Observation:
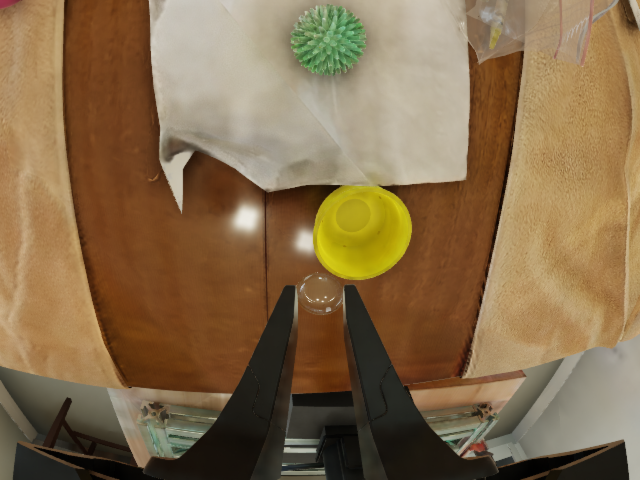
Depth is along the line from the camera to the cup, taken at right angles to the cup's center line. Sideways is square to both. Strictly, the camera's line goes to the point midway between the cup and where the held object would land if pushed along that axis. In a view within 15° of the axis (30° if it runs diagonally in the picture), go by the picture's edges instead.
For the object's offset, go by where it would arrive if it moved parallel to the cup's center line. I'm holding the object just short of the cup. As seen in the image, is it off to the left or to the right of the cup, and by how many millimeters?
To the left, 27.8 mm
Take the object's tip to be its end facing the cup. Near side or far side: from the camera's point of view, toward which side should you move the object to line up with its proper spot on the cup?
Far side
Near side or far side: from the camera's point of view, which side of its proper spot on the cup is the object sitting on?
Near side
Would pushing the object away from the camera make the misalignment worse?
No
